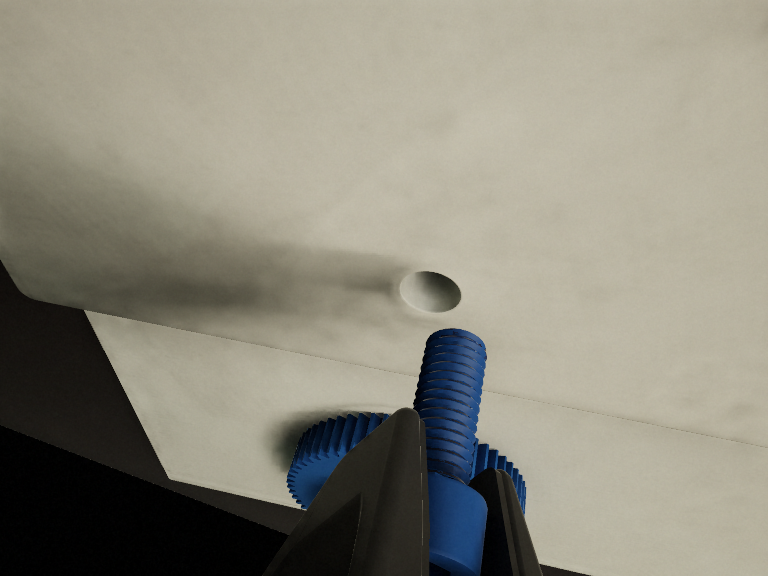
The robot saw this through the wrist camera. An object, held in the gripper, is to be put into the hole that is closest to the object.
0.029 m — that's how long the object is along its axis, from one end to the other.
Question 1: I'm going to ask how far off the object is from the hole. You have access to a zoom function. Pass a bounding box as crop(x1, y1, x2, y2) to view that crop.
crop(250, 226, 600, 576)
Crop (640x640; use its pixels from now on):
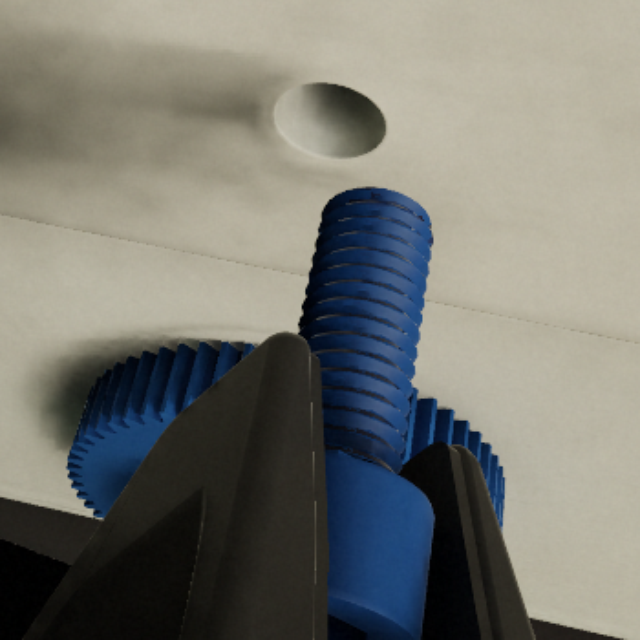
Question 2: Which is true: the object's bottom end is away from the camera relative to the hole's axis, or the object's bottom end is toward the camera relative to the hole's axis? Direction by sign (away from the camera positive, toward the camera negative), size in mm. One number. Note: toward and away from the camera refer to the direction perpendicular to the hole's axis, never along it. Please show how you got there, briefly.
Leading end at (377, 221), hole at (329, 123)
Gap along the axis ≈ 10.8 mm
Pushed straight in, it lands at (396, 111)
Its miss has a component of 24.5 px toward the camera
Scale that way ≈ 8.32 px/mm
Offset = 24.5 / 8.32 = 2.9 mm
Answer: -2.9
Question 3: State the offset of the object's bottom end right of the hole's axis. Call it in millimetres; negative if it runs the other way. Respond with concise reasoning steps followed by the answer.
Leading end at (377, 221), hole at (329, 123)
Gap along the axis ≈ 10.8 mm
Pushed straight in, it lands at (396, 111)
Its miss has a component of 63.6 px right
Scale that way ≈ 12.67 px/mm
Offset = 63.6 / 12.67 = 5.0 mm
Answer: 5.0
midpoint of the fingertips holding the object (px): (325, 443)
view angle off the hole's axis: 49°
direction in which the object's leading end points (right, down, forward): [0.21, -0.76, 0.62]
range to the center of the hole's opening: 9.4 cm
